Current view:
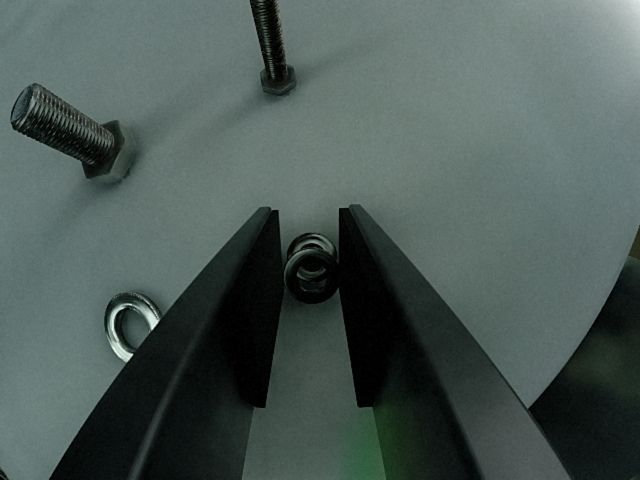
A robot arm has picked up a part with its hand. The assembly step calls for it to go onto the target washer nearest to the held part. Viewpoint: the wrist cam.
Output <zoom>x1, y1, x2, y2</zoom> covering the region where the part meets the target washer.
<zoom>220, 200, 370, 350</zoom>
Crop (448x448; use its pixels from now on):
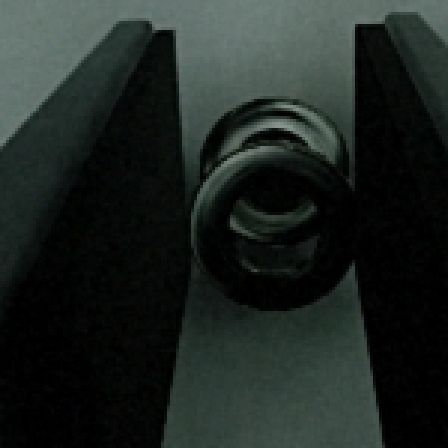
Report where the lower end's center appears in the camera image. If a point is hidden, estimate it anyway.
[274, 225]
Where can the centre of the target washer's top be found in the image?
[275, 171]
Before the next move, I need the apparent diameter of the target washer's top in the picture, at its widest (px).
152 px
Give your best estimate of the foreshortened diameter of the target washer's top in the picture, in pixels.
149 px
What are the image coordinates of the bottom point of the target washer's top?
[275, 247]
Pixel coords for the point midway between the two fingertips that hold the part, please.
[272, 148]
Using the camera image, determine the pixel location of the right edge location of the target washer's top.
[351, 171]
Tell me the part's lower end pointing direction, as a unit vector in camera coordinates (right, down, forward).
[-0.02, -0.09, 1.00]
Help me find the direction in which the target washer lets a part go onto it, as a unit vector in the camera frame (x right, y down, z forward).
[-0.02, 0.07, 1.00]
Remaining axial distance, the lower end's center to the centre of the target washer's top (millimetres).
Unclear from nearly end-on: probably 5 to 17 mm. A look from the side would settle it.
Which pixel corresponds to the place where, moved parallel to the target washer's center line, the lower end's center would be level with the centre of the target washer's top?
[274, 219]
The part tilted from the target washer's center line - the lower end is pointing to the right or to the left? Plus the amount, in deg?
Unclear from this view: probably between 13 degrees left and 32 degrees right. I'd look again from closer, or from another side.
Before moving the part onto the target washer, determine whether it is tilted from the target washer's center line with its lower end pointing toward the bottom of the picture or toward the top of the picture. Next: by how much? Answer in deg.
Can't tell exactly from this view: probably between 43 degrees up and 2 degrees down. I'd look again from closer, or from another side.
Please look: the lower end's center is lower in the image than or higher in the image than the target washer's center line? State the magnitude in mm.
lower, 6.3 mm
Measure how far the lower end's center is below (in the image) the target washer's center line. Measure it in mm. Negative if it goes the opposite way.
6.3
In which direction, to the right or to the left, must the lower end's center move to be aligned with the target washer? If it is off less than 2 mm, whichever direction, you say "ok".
ok
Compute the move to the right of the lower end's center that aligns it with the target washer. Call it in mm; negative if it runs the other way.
0.0
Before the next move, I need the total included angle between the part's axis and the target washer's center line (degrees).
9 degrees
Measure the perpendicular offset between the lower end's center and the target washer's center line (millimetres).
6.3 mm
